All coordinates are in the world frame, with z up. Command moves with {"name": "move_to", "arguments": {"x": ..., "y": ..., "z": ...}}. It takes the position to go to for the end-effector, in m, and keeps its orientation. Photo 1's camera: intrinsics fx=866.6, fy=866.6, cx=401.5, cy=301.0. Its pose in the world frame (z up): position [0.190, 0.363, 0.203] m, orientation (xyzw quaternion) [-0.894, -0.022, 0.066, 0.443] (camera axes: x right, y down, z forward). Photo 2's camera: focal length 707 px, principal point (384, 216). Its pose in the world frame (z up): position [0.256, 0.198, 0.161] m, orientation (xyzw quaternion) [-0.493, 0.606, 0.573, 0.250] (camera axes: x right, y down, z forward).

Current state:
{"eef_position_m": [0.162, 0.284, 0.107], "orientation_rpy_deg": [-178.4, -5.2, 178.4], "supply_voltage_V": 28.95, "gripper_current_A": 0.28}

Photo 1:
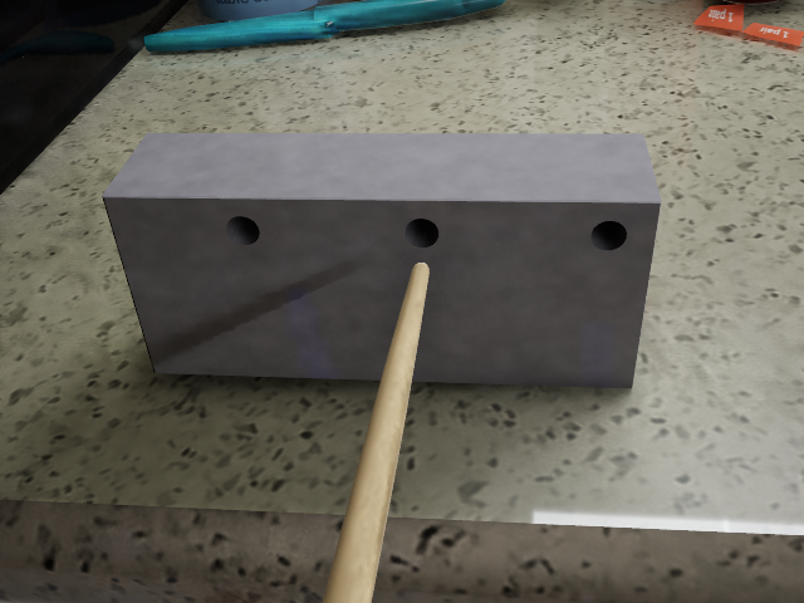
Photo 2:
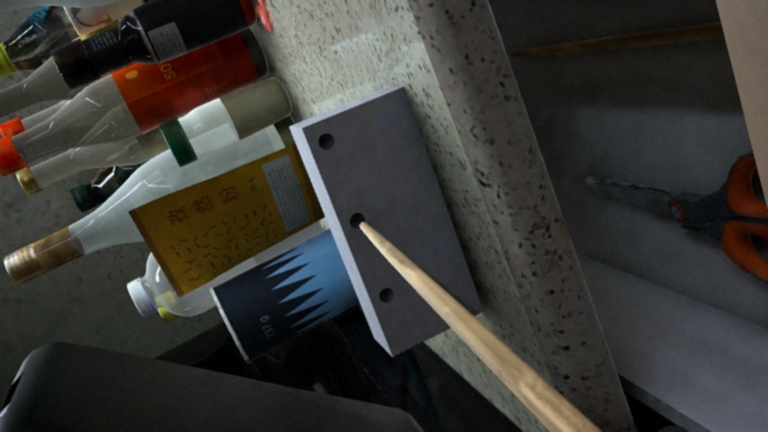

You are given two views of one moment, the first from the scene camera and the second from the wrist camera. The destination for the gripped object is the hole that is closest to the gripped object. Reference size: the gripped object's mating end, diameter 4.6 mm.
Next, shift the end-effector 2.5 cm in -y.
{"name": "move_to", "arguments": {"x": 0.162, "y": 0.259, "z": 0.107}}
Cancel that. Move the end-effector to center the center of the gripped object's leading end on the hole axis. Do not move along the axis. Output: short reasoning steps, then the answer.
Now at [0.162, 0.284, 0.107]
Move by [-0.001, 0.000, -0.002]
x: 0.162 - 0.001 = 0.161
y: 0.284 + 0.000 = 0.284
z: 0.107 - 0.002 = 0.105
So: {"name": "move_to", "arguments": {"x": 0.161, "y": 0.284, "z": 0.105}}
